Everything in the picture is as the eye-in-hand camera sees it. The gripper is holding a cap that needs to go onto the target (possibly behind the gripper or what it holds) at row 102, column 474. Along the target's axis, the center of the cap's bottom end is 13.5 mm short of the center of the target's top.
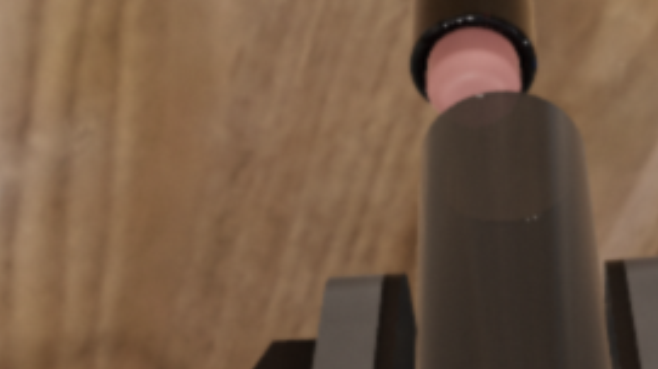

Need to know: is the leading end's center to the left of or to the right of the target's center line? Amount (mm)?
Right, 3 mm

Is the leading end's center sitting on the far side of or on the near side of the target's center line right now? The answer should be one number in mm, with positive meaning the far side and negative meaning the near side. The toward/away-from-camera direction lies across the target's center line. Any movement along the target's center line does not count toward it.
-2

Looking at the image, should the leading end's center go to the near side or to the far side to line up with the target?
Far side

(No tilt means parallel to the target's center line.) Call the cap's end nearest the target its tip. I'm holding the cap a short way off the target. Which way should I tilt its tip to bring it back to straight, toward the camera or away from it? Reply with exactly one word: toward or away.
toward

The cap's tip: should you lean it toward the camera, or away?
toward

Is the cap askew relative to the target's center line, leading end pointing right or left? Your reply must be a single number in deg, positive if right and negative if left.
0

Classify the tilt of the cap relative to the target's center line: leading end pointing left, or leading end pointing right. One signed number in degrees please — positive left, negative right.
0
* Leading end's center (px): [502, 159]
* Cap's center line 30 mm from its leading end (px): [511, 349]
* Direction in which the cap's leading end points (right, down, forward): [-0.02, -0.60, 0.80]
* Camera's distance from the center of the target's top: 15.9 cm
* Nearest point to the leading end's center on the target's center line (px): [475, 175]
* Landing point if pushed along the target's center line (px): [499, 86]
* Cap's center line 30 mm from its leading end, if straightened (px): [510, 362]
